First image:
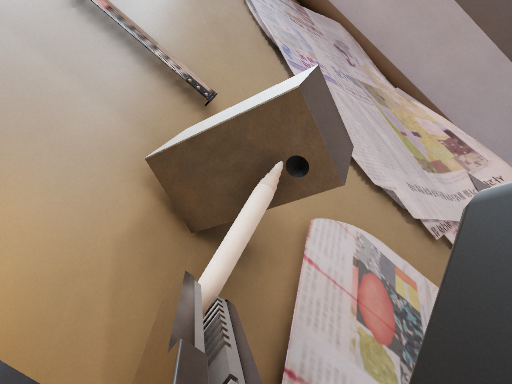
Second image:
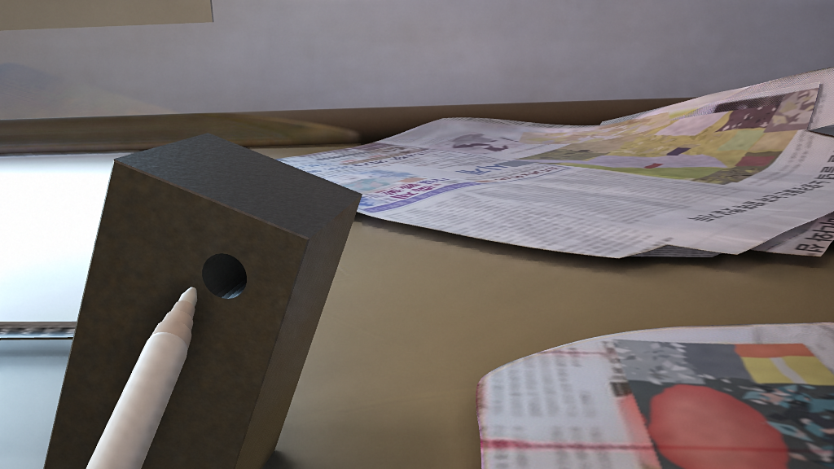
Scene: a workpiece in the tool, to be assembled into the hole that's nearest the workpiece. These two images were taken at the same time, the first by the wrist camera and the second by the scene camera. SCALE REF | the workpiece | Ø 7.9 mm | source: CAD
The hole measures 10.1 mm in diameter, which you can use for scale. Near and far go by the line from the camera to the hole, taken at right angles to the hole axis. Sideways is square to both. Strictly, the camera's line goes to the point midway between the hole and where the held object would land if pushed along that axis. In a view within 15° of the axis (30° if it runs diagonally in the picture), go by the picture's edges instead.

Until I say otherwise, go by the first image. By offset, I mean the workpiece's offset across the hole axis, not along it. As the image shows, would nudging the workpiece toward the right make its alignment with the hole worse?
No
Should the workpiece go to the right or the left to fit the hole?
It should go to the right.
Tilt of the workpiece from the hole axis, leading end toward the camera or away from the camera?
Toward
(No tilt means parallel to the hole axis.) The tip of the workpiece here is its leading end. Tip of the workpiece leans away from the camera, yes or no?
No
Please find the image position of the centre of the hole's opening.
(297, 166)
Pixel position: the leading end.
(281, 162)
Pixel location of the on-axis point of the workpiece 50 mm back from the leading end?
(225, 259)
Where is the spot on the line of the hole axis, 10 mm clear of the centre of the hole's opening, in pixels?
(291, 176)
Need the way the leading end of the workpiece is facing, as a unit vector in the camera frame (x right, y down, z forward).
[0.43, -0.71, 0.56]
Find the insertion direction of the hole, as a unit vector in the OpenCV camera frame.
[0.30, -0.46, 0.84]
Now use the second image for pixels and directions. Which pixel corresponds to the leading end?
(193, 289)
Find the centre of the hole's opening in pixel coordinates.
(224, 276)
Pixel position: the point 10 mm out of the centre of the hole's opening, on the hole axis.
(203, 291)
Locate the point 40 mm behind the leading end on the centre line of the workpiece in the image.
(124, 444)
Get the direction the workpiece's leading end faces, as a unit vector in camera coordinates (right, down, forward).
[0.04, -0.59, 0.80]
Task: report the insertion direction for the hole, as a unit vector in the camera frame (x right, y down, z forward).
[0.17, -0.26, 0.95]
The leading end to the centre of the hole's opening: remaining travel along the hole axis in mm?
2.5 mm
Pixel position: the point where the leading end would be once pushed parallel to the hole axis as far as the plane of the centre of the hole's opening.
(198, 285)
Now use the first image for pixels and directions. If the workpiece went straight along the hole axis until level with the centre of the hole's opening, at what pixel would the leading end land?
(283, 159)
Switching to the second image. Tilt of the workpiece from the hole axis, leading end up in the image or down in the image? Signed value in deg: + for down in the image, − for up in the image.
-21
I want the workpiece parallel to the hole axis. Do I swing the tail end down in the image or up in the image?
Up
